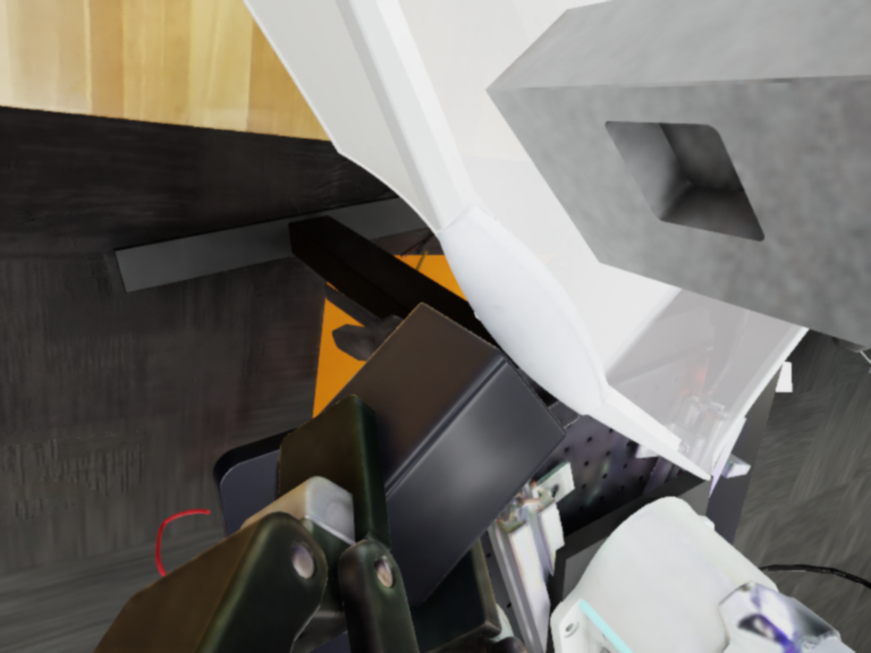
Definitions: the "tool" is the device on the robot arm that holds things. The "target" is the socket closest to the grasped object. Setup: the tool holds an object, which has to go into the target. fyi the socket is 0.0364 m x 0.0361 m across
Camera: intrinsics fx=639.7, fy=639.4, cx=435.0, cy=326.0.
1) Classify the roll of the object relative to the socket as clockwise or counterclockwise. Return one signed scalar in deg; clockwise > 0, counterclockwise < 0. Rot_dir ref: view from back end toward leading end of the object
6
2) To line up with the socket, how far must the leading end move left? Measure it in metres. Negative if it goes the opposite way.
-0.0033
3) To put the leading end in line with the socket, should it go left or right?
right
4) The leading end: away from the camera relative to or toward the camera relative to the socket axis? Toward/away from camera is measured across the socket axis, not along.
away
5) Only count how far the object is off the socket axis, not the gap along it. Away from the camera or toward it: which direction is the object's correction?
Toward the camera.
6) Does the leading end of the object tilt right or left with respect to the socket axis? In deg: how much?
0 degrees
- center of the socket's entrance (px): (681, 179)
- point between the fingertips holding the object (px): (382, 465)
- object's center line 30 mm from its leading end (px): (409, 459)
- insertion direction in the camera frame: [0.68, -0.73, 0.11]
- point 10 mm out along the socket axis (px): (656, 207)
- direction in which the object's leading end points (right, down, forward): [0.68, -0.72, 0.13]
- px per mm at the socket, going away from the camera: 2.1
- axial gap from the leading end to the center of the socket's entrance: 0.0666 m
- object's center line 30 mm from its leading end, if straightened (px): (409, 459)
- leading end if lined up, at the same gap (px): (504, 374)
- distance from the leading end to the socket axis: 0.0038 m
